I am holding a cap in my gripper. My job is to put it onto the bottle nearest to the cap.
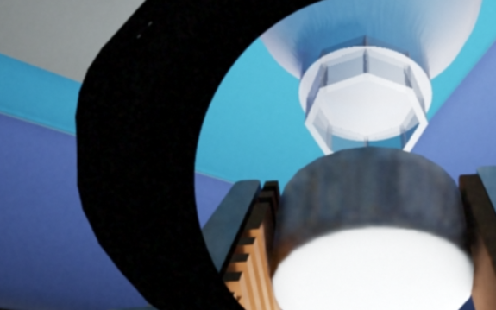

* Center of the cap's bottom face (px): (371,210)
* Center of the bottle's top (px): (367,124)
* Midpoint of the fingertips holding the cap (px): (372,216)
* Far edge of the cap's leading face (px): (373,264)
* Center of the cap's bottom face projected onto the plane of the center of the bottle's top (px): (368,104)
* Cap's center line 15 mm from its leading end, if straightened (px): (374,290)

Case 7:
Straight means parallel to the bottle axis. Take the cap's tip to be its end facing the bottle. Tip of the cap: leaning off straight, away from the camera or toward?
Away

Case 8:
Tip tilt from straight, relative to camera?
3° away from the camera.

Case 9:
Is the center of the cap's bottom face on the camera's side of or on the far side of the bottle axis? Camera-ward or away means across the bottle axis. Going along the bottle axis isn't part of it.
Camera's side

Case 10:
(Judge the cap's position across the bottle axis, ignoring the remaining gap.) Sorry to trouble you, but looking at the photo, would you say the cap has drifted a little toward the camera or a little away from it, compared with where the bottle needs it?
toward

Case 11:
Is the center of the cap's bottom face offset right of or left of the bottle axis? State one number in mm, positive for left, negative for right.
-0.5

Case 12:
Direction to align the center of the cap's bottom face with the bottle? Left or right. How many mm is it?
Left, 0.5 mm

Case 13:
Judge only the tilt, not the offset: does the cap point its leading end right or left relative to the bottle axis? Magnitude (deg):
0 deg
